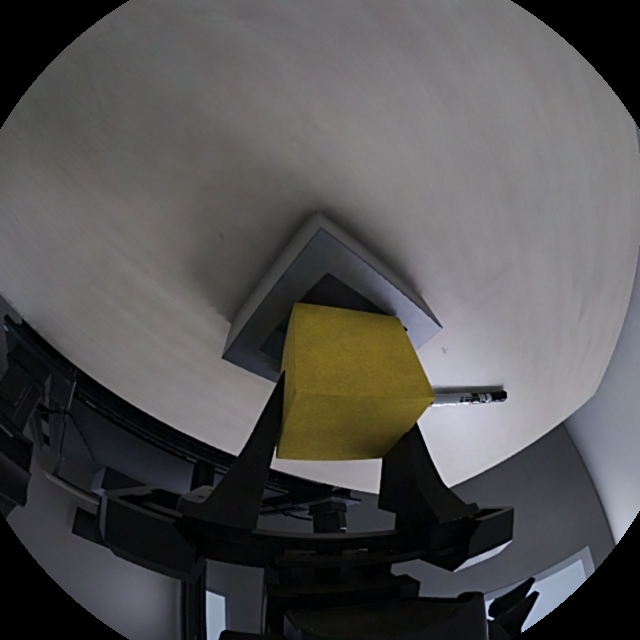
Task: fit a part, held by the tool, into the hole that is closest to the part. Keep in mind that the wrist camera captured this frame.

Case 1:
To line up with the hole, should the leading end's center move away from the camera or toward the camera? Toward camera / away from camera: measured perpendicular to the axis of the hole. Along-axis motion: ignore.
toward
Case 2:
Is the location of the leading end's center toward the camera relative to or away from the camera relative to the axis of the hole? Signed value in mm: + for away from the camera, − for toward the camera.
6.8
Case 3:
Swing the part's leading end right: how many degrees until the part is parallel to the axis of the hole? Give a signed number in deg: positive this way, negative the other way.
-1
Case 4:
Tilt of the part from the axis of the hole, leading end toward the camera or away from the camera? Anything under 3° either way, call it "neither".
neither
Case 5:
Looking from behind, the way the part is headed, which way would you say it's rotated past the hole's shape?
Counterclockwise.
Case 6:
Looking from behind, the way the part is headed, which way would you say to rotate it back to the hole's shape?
Clockwise.
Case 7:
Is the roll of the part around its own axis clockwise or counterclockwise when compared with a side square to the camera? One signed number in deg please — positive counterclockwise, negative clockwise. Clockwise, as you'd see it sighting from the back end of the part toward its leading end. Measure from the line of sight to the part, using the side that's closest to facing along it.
-21
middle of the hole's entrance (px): (334, 340)
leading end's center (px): (335, 349)
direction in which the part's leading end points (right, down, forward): [-0.06, -0.60, 0.80]
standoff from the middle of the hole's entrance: 0.7 mm
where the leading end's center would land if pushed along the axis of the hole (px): (335, 348)
